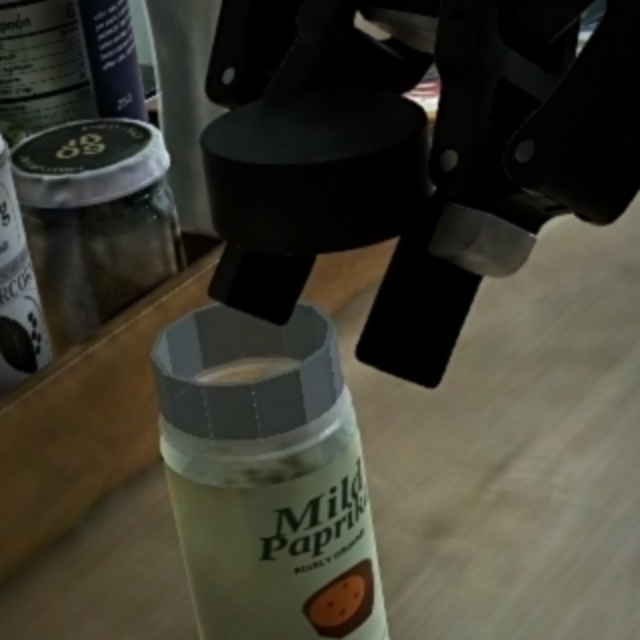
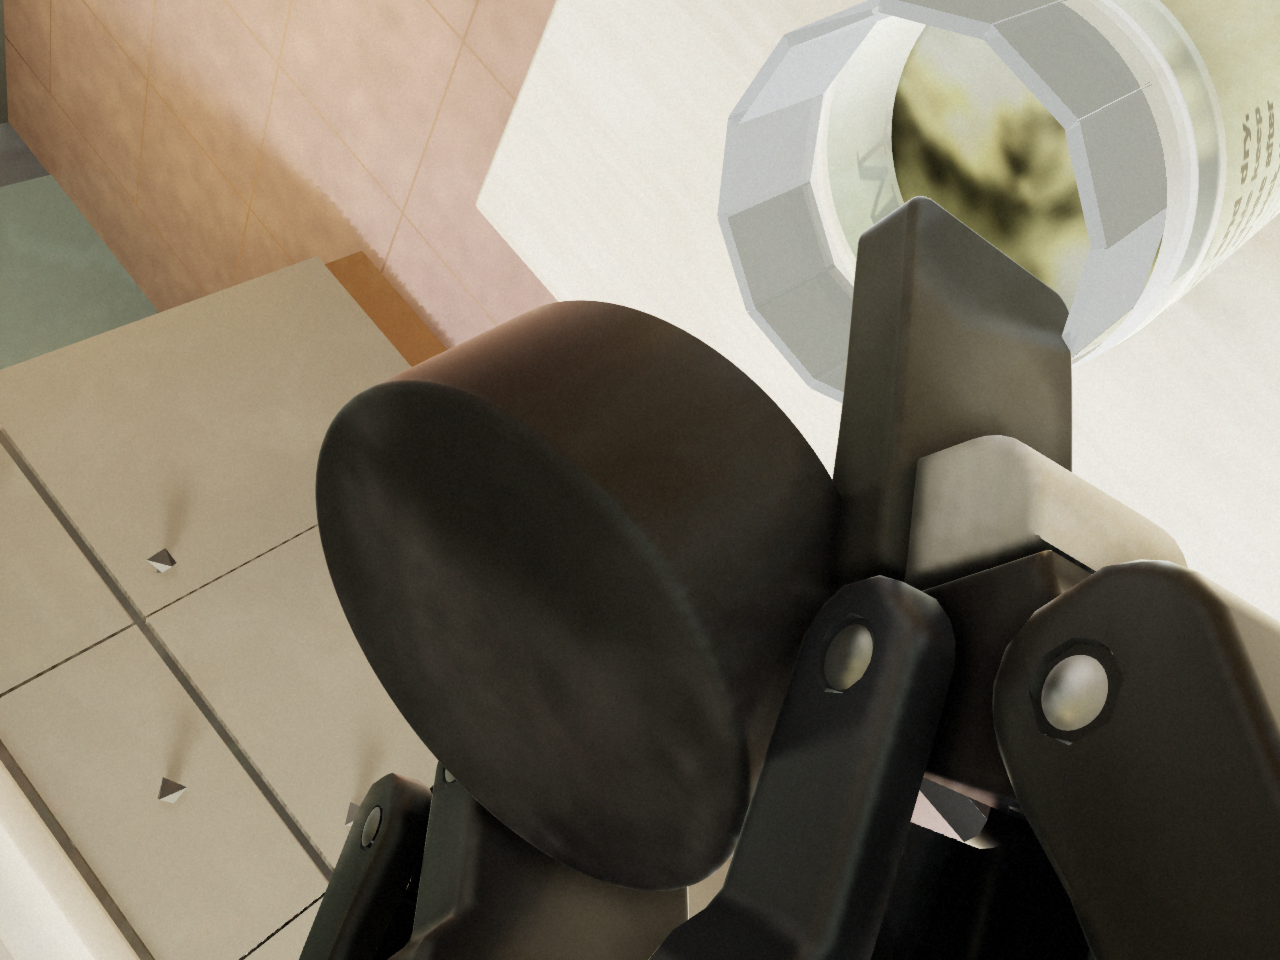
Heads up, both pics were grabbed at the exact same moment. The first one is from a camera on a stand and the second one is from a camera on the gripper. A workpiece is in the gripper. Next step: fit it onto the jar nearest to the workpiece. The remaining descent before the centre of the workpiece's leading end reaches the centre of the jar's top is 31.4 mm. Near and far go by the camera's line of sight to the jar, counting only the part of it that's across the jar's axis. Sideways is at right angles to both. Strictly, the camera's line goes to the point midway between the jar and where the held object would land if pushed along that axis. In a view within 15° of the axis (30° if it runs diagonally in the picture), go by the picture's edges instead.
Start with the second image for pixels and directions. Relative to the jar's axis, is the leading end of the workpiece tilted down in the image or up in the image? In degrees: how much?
up, 1.9°

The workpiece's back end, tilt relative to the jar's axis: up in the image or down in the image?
down

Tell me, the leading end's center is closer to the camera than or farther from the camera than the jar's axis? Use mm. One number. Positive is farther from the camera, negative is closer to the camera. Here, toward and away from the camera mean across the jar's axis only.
18

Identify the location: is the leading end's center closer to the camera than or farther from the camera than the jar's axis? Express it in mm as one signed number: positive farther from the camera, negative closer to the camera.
18

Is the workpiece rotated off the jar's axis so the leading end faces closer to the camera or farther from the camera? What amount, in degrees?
farther, 1.0°

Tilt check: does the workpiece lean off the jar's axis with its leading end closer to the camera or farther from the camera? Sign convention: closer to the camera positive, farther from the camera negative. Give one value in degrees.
-1.0

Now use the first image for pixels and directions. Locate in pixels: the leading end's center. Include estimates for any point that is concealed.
(323, 211)

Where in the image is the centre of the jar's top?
(243, 338)

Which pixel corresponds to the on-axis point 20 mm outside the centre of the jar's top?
(230, 260)

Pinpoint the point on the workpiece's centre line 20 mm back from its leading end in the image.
(313, 123)

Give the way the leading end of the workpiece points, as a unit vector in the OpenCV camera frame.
[0.13, 0.90, 0.43]

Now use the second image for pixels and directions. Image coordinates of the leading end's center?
(650, 543)

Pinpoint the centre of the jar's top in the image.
(887, 232)

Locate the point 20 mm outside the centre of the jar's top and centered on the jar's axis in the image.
(768, 295)

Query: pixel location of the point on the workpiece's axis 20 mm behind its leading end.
(499, 657)

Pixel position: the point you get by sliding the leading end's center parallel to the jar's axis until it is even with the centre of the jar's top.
(834, 417)

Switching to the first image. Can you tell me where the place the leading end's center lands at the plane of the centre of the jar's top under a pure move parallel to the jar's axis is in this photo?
(340, 337)

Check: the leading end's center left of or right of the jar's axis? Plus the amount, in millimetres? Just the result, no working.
right, 22 mm
